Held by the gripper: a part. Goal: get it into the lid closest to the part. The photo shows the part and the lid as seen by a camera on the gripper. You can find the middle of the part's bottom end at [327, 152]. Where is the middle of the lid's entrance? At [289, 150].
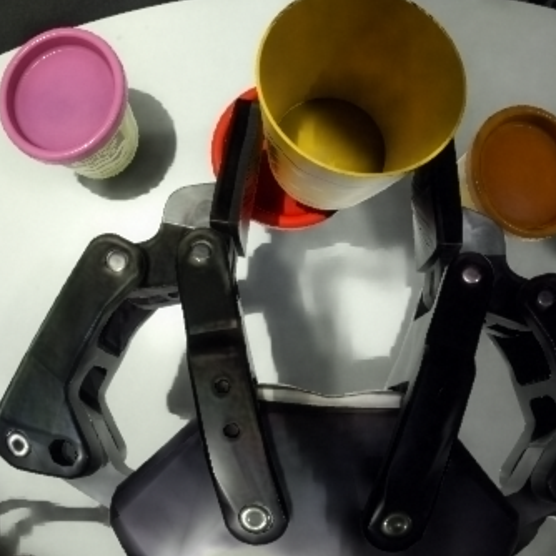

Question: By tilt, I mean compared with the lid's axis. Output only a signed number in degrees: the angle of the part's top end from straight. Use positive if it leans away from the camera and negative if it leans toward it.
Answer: 2.7

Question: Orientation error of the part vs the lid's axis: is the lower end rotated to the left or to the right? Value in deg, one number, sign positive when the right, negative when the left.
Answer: -0.7

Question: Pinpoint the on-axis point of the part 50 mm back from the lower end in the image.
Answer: [361, 82]

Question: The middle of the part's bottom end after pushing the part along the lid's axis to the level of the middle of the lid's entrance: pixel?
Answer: [324, 159]

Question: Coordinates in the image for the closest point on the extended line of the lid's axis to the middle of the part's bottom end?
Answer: [290, 142]
